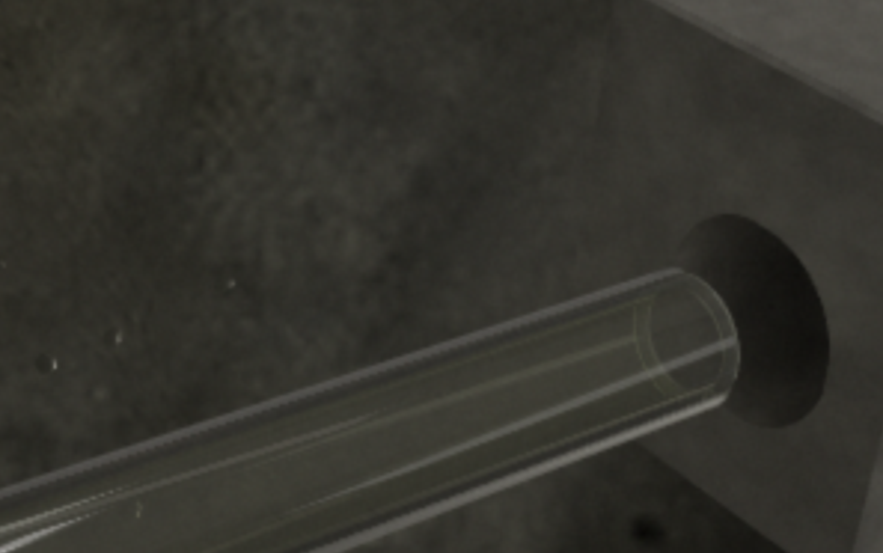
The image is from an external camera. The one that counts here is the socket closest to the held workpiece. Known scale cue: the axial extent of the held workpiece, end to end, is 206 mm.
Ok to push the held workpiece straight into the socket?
Yes. It's lined up and straight, so guide it straight in.

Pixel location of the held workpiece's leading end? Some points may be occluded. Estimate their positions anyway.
(690, 337)

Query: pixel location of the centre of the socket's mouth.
(746, 322)

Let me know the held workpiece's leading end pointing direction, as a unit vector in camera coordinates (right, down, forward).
[0.80, -0.26, 0.54]

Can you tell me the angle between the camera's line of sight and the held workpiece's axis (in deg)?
48.8°

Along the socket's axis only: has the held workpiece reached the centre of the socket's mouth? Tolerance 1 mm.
no

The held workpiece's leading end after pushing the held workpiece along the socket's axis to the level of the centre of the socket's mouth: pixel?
(729, 322)
